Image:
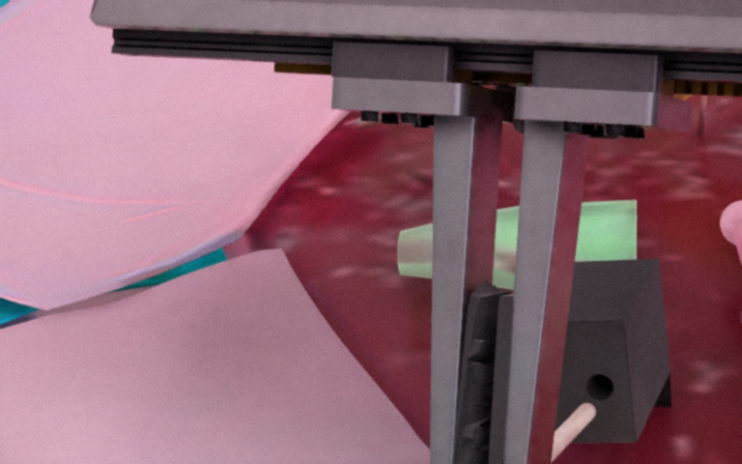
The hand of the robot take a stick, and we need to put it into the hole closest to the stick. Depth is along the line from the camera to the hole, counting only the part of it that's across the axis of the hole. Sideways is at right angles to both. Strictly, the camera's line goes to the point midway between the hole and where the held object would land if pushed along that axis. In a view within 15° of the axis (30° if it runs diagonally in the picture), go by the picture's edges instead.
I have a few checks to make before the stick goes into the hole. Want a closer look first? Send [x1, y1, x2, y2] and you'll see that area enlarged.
[540, 344, 660, 464]
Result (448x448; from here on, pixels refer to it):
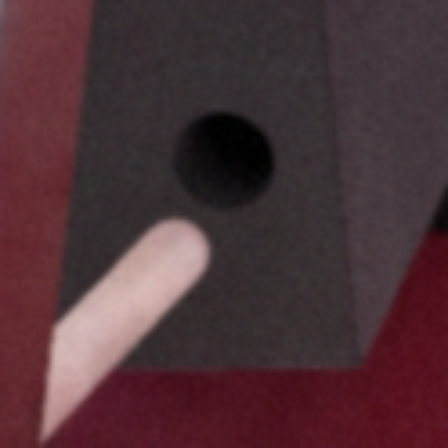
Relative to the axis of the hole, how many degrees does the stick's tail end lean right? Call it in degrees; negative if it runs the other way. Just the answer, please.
-5
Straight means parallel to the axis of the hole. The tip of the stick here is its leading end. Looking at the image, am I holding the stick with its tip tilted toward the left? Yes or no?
No
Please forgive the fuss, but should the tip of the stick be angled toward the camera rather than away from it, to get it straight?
Yes
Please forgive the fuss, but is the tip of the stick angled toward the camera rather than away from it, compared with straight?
No
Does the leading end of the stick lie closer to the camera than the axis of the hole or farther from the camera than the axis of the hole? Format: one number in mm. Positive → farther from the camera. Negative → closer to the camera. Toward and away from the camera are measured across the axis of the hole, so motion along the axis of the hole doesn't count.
0.2
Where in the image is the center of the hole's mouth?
(223,161)
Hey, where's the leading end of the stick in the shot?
(178,250)
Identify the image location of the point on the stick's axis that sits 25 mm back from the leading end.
(80,351)
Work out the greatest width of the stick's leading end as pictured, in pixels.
67 px
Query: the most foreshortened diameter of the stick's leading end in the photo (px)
62 px
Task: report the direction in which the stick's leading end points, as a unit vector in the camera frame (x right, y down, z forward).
[0.34, -0.16, 0.93]
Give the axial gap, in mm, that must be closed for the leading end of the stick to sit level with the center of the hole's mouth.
15.1 mm
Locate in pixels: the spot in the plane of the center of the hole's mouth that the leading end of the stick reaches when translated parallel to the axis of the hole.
(225,165)
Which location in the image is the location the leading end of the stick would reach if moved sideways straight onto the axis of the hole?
(176,245)
